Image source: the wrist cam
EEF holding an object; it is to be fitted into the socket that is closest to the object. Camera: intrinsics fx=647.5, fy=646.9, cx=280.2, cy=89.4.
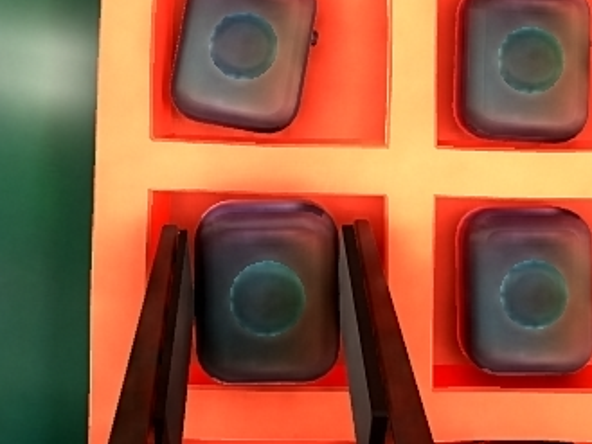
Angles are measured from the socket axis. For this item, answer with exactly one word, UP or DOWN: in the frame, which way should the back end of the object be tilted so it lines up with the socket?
UP
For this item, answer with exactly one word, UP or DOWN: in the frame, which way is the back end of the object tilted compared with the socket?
DOWN
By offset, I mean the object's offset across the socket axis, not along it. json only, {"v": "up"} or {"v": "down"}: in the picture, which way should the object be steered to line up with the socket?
{"v": "down"}
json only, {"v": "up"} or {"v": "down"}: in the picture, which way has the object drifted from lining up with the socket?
{"v": "up"}
